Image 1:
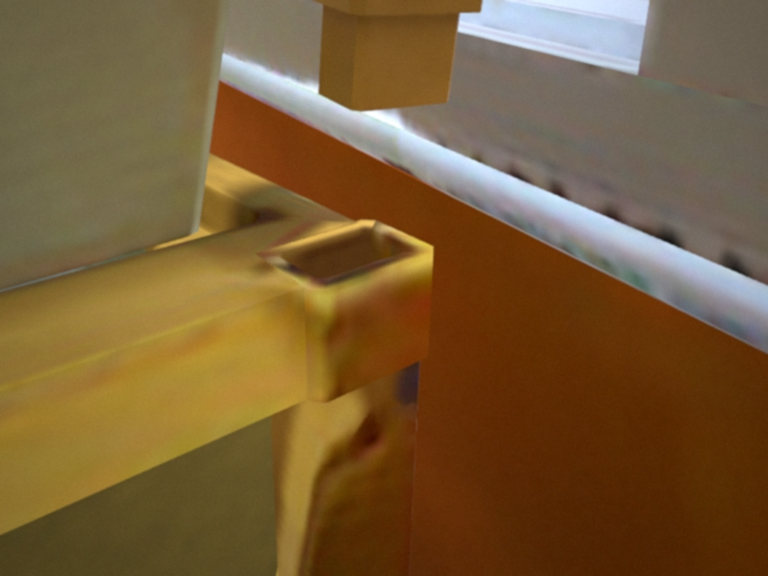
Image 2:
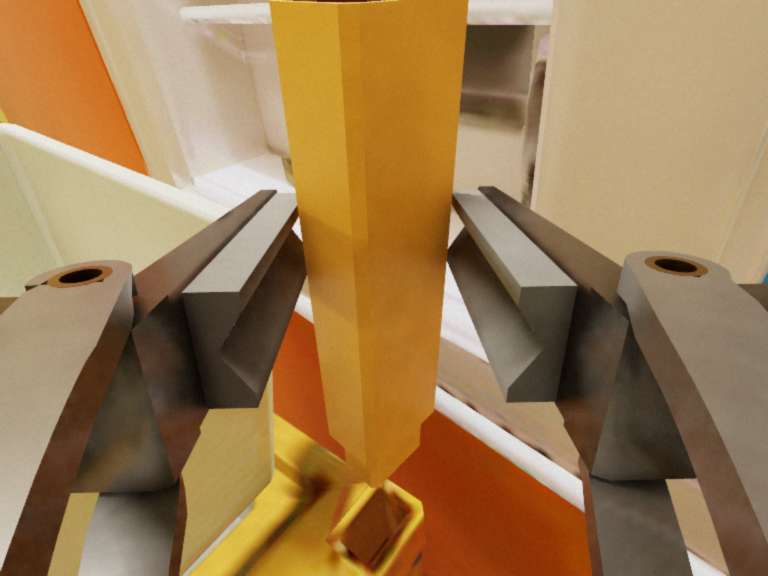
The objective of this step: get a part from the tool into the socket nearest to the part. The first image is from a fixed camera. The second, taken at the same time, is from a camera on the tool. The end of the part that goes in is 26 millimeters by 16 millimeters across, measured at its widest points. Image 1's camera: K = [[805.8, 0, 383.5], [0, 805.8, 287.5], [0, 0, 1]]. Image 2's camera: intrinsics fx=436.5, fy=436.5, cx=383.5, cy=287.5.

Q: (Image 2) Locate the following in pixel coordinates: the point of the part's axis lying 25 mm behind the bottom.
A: (382, 408)

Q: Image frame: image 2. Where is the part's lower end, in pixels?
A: (383, 452)

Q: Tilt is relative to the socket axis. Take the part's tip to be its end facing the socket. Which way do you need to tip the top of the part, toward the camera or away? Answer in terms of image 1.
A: away

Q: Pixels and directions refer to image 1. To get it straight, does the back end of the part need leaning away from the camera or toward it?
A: Away from the camera

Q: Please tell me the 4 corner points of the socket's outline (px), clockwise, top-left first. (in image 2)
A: (378, 485), (411, 508), (369, 567), (335, 538)

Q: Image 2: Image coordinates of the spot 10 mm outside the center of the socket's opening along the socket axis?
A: (372, 510)

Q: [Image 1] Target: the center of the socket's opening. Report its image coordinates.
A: (345, 251)

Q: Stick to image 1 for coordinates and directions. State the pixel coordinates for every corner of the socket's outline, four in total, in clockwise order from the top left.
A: (274, 254), (366, 226), (414, 249), (319, 280)

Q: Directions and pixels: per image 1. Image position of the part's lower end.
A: (384, 97)

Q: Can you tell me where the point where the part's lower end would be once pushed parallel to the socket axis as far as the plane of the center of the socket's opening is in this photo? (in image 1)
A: (381, 240)

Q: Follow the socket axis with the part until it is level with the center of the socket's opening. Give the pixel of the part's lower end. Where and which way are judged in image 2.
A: (391, 501)

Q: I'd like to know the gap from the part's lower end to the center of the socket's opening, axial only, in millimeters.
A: 34

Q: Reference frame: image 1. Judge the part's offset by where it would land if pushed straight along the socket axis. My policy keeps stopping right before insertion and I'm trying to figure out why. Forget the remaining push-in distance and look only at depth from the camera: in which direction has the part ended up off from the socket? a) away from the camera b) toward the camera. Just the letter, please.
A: a

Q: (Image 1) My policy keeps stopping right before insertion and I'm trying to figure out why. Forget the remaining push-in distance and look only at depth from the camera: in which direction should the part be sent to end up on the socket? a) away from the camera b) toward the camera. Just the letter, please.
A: b

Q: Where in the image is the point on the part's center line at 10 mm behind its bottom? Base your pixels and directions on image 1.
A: (388, 50)

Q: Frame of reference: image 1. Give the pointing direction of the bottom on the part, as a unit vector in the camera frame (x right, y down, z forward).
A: [-0.09, 0.88, 0.47]

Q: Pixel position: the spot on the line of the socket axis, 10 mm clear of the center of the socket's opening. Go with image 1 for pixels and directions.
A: (345, 211)

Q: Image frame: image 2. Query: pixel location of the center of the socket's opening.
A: (374, 523)

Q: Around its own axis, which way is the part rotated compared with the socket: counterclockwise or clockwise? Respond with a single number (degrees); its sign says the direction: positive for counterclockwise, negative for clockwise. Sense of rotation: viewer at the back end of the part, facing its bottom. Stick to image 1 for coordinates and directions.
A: -5.3

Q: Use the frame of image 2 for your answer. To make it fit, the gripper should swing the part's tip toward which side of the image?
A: Right

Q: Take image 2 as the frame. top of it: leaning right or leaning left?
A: right
